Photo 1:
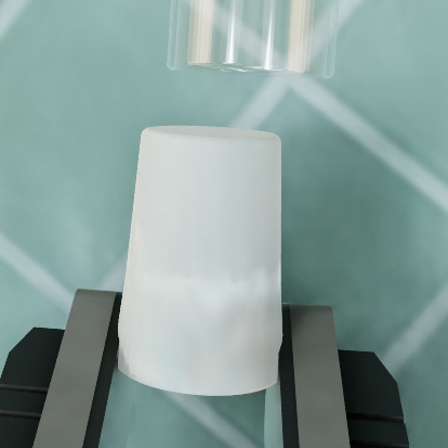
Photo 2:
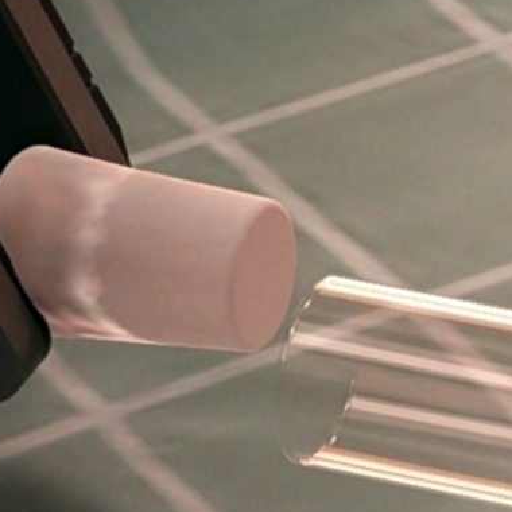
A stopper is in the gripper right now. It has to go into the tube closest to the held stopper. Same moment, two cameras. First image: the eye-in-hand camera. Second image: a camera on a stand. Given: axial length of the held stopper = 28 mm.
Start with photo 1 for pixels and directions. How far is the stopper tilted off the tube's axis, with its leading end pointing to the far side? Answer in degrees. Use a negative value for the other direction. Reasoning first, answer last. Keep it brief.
Leading end at (210, 130)
20 mm back along its center line: (201, 301)
If it were straight, that would be at (199, 302)
The difference has a component of 1.3 px to the far side
At about 1.85 px/mm, that's 1.3 / 1.85 = 0.7 mm
Its back end leans asin(0.7 / 20) = 2° that way, so its leading end points to the near side
=> -2

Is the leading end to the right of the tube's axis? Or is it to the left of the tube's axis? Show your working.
Leading end at (210, 130), tube at (248, 72)
Gap along the axis ≈ 7.0 mm
Pushed straight in, it lands at (215, 69)
Its miss has a component of 33.8 px left
Scale that way ≈ 8.62 px/mm
Offset = 33.8 / 8.62 = 3.9 mm
=> Left

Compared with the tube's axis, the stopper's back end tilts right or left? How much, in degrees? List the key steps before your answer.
Leading end at (210, 130)
20 mm back along its center line: (201, 301)
If it were straight, that would be at (199, 302)
The difference has a component of 1.9 px right
At about 8.64 px/mm, that's 1.9 / 8.64 = 0.2 mm
Its back end leans asin(0.2 / 20) = 1° that way, so its leading end points left
=> Right, 1°

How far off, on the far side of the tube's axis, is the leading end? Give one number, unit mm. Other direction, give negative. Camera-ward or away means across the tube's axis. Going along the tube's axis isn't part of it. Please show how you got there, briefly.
Photo 1: leading end at (210, 130), tube at (248, 72)
Photo 2: leading end at (265, 276), tube at (315, 368)
Let g be the gap along the axis, d the offset away from photo 1's camera, and s the offset to the right in photo 1
s ≈ -3.9 mm
In photo 1 it looks 6.8 mm out along the axis: 1.0 g + 0.02 d = 6.8
In photo 2 it looks -8.2 mm across the axis (down is positive): 0.81 d + 0.58 s = -8.2
Solving: g = 6.9 mm, d = -7.3 mm
=> -7.3

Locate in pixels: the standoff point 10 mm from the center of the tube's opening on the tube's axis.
(242, 155)

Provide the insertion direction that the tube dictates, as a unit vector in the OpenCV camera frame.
[0.06, -0.99, -0.09]

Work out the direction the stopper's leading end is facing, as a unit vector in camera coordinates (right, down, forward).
[0.04, -0.99, -0.13]

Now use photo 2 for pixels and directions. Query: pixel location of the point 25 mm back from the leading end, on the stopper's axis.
(48, 243)

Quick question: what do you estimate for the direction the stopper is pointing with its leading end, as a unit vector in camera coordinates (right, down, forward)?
[0.93, 0.14, -0.33]

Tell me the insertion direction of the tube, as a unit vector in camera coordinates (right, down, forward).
[0.93, 0.17, -0.32]

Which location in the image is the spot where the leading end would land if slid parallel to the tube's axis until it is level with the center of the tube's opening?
(327, 288)
